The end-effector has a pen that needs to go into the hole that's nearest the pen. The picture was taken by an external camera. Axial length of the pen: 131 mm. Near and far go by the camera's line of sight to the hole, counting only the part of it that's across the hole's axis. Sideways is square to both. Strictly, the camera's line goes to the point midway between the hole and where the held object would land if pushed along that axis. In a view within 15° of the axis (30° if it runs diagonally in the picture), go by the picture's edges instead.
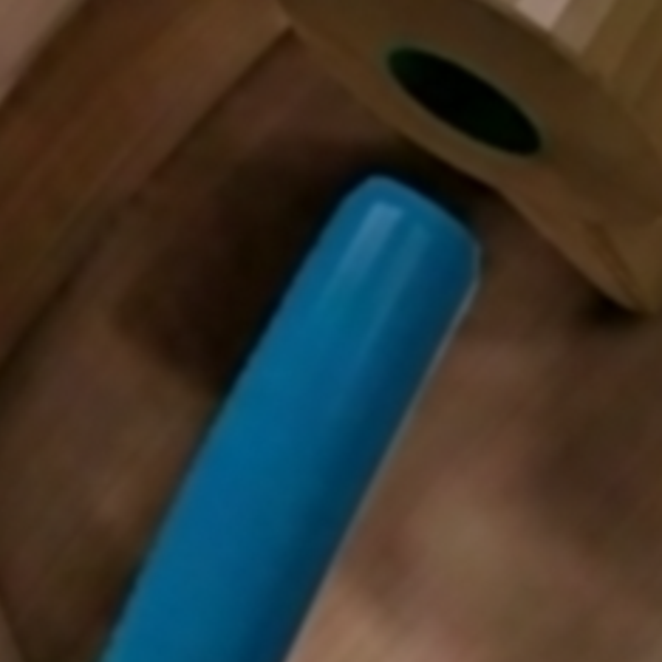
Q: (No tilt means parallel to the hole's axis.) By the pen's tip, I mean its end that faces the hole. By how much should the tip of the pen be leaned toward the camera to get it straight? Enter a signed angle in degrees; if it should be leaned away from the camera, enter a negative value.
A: 7°

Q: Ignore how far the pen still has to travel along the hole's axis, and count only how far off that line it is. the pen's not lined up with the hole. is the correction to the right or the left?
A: to the left
